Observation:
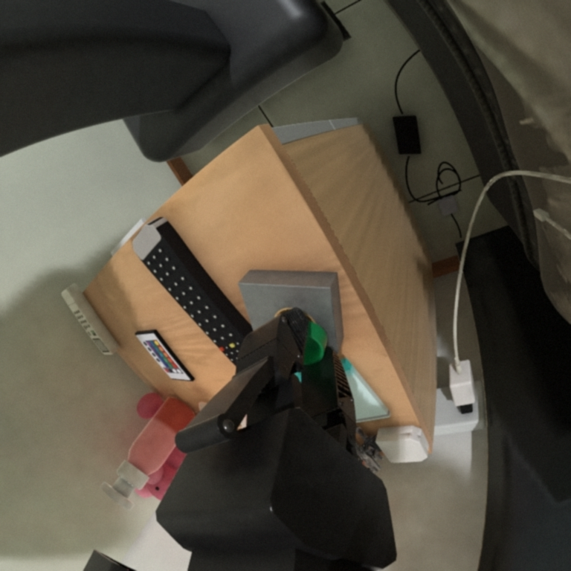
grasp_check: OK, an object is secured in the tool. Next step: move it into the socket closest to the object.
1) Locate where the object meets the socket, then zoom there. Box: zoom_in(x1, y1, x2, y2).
zoom_in(230, 280, 360, 410)
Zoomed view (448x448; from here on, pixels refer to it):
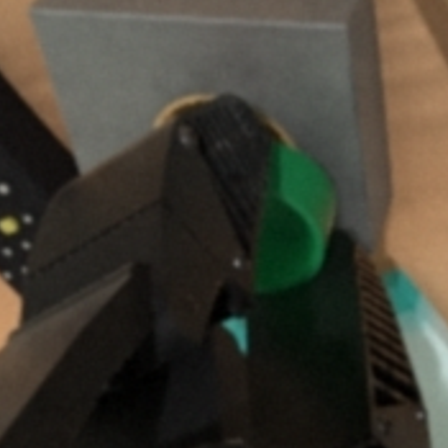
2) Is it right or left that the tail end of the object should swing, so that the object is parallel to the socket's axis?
left
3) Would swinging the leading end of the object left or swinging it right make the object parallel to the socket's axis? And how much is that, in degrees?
right, 4°
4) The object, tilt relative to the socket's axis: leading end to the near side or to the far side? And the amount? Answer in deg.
far side, 5°
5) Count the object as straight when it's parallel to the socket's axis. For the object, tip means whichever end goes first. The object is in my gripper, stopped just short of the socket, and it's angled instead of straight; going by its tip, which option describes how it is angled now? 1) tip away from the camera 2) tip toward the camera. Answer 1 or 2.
1
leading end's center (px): [266, 191]
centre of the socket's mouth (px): [226, 160]
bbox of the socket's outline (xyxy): [158, 100, 298, 215]
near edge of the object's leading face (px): [292, 142]
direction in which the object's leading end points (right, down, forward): [0.28, -0.50, 0.82]
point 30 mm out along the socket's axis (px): [173, 258]
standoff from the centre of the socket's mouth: 4.7 mm
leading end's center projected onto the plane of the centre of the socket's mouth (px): [273, 177]
